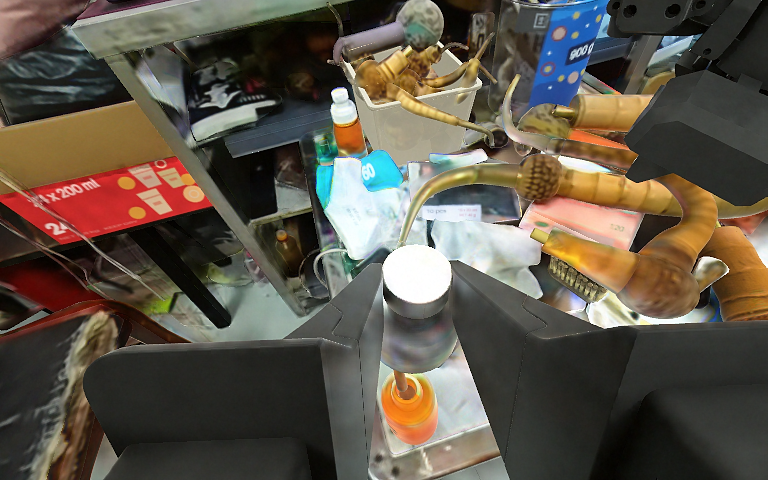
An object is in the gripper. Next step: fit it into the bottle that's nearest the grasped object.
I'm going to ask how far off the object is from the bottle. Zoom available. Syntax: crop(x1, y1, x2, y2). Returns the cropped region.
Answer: crop(340, 340, 440, 440)
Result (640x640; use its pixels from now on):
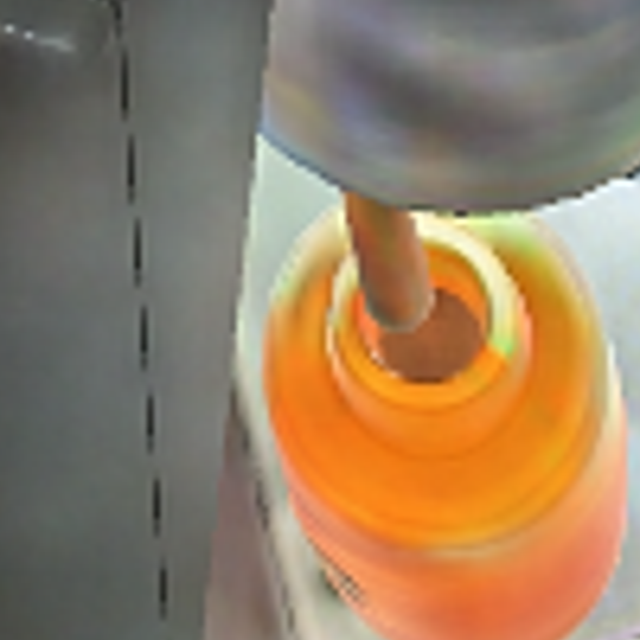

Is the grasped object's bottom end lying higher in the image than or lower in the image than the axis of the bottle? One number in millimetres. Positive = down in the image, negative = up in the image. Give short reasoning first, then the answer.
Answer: Leading end at (397, 297), bottle at (422, 308)
Gap along the axis ≈ 30.7 mm
Pushed straight in, it lands at (418, 375)
Its miss has a component of 66.6 px down in the image
Scale that way ≈ 9.83 px/mm
Offset = 66.6 / 9.83 = 6.8 mm
=> 6.8
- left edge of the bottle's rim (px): (355, 310)
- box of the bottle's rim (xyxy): [356, 240, 488, 379]
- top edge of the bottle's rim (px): (419, 238)
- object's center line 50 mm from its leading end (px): (413, 114)
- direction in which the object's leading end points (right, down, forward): [0.02, 0.63, 0.77]
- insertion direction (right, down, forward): [0.12, 0.62, 0.78]
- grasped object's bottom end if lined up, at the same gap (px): (402, 224)
